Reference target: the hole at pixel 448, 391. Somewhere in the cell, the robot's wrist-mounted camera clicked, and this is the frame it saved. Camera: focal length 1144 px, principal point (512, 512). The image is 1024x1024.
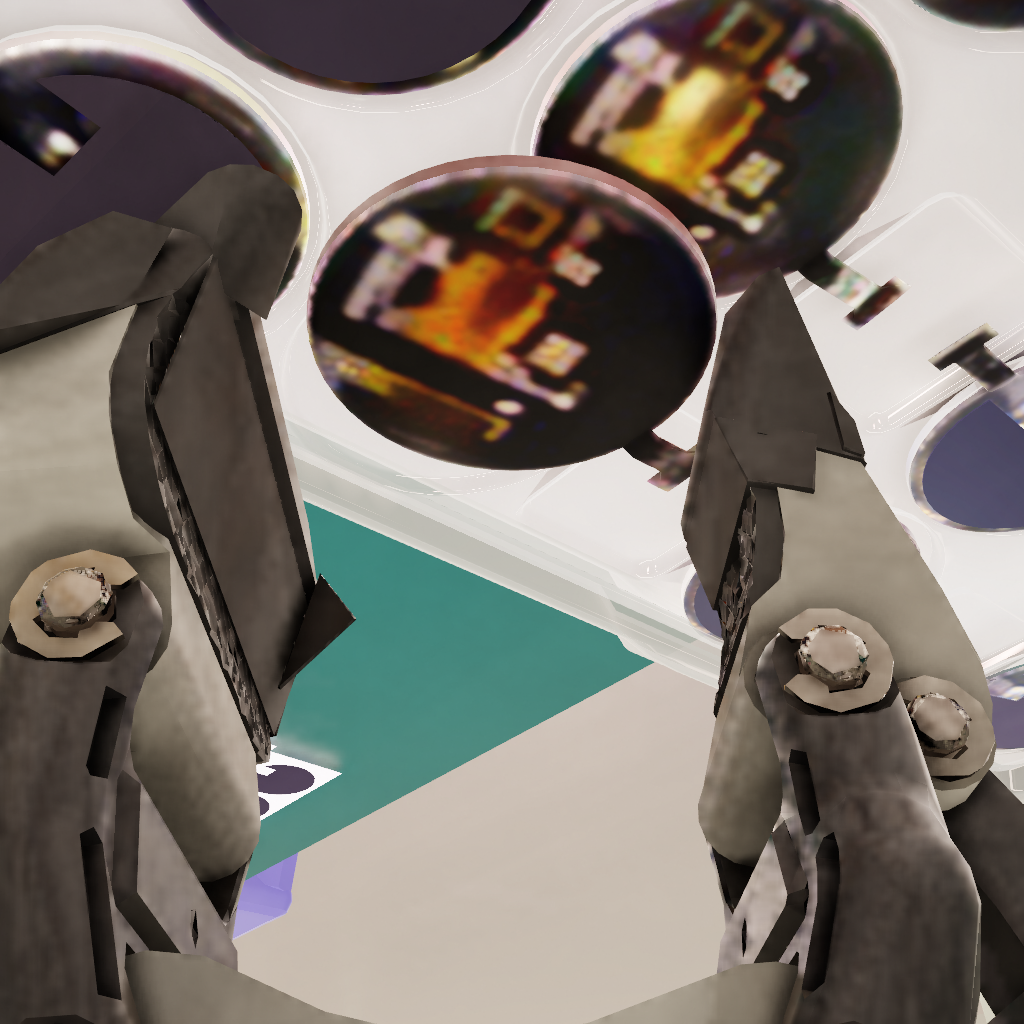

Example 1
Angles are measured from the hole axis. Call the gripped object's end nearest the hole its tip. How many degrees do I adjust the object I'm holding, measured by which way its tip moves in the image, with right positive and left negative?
-5°

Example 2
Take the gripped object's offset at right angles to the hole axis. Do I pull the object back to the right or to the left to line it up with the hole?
left

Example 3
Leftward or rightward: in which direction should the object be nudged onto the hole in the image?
Leftward

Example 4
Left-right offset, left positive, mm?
-8.8 mm

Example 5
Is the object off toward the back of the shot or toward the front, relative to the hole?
Toward the front

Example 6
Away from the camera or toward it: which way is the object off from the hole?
toward

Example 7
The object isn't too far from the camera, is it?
No, it isn't.
